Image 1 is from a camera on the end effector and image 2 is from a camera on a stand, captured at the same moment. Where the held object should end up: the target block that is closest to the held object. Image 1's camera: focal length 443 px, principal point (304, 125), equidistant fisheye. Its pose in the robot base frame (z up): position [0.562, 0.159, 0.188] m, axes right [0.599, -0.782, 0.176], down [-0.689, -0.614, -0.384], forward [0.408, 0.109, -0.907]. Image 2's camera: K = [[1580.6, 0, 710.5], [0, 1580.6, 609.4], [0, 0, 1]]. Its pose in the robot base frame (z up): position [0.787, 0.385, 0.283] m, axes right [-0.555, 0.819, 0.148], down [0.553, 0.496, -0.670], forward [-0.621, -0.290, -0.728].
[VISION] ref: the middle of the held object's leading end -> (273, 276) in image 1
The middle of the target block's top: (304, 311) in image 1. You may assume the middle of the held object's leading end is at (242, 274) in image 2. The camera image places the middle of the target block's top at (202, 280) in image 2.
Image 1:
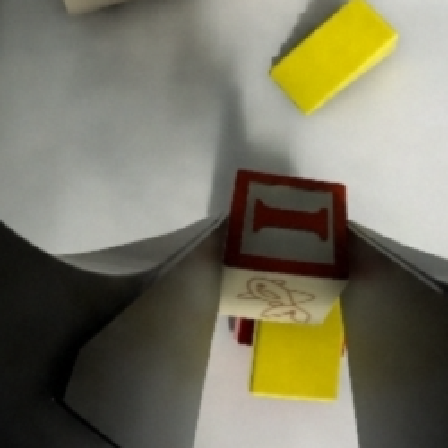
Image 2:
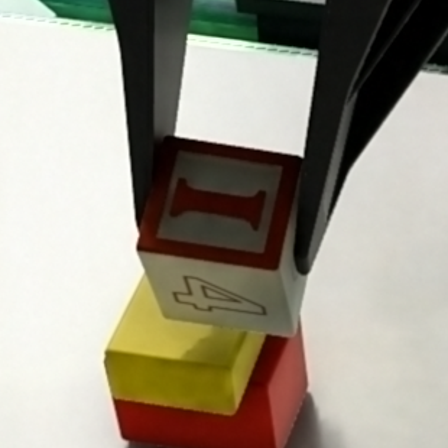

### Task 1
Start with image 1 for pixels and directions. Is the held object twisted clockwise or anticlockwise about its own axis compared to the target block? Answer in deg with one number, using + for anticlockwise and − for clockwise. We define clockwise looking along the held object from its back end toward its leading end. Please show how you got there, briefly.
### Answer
Across its leading end, its midline runs from (223, 270) to (322, 281)
Matched to the target block, that would run from (223, 269) to (322, 282)
So it's rolled about 1° anticlockwise
Answer: 1

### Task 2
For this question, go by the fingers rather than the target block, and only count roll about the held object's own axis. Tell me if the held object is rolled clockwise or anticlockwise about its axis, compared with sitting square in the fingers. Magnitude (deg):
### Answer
Clockwise, 1 degree

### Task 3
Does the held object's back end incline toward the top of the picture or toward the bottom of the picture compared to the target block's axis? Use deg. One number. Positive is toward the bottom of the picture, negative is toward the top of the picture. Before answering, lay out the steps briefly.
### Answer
Leading end at (273, 276)
30 mm back along its center line: (289, 223)
If it were straight, that would be at (286, 269)
The difference has a component of 47.7 px toward the top of the picture
At about 4.07 px/mm, that's 47.7 / 4.07 = 11.7 mm
Its back end leans asin(11.7 / 30) = 23° that way, so its leading end points toward the bottom of the picture
Answer: -23

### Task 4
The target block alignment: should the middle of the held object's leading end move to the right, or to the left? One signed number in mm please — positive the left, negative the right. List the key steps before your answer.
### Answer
Leading end at (273, 276), target block at (304, 311)
Gap along the axis ≈ 10.9 mm
Pushed straight on, it lands at (269, 278)
Its miss has a component of 34.7 px to the left
Scale that way ≈ 3.06 px/mm
Offset = 34.7 / 3.06 = 11.3 mm
Answer: -11.3

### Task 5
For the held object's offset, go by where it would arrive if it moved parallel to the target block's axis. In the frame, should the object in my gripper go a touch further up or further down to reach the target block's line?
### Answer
down
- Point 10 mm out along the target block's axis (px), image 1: (309, 312)
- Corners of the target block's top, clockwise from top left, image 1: (271, 217), (354, 228), (337, 401), (249, 395)
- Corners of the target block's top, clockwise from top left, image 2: (176, 202), (292, 219), (231, 367), (102, 348)
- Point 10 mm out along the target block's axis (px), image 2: (198, 245)
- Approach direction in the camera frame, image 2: [-0.15, 0.67, 0.73]
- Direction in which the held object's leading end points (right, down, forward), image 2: [-0.13, 0.33, 0.94]
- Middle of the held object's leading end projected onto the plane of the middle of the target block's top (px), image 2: (245, 312)

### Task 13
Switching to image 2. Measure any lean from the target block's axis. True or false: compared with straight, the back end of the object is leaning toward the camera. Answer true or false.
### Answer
true

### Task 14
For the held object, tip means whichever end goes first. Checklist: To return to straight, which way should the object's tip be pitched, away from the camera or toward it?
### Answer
The tip should be pitched 22° toward the camera.
